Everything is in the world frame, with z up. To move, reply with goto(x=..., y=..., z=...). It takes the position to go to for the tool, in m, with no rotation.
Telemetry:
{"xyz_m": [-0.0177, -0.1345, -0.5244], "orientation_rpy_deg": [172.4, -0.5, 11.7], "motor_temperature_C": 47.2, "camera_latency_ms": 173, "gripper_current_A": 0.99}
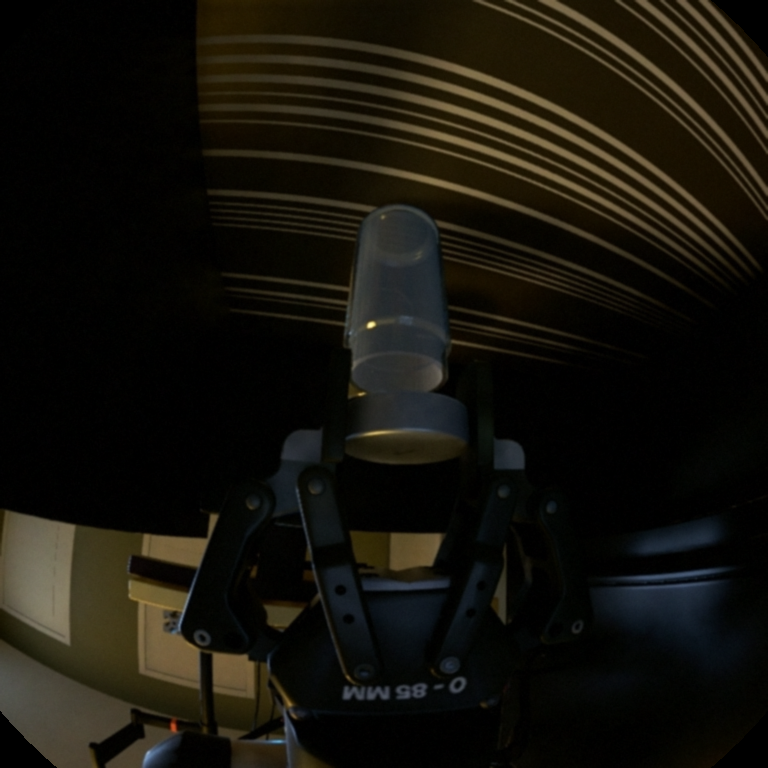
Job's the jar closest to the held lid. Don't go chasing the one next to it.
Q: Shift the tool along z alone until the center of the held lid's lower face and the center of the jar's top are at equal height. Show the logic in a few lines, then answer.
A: Now at [-0.0177, -0.1345, -0.5244]
Move by [0.0000, 0.0000, -0.0280]
x: -0.0177 + 0.0000 = -0.0177
y: -0.1345 + 0.0000 = -0.1345
z: -0.5244 - 0.0280 = -0.5524
=> goto(x=-0.0177, y=-0.1345, z=-0.5524)

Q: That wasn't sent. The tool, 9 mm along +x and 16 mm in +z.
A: goto(x=-0.0087, y=-0.1345, z=-0.5084)
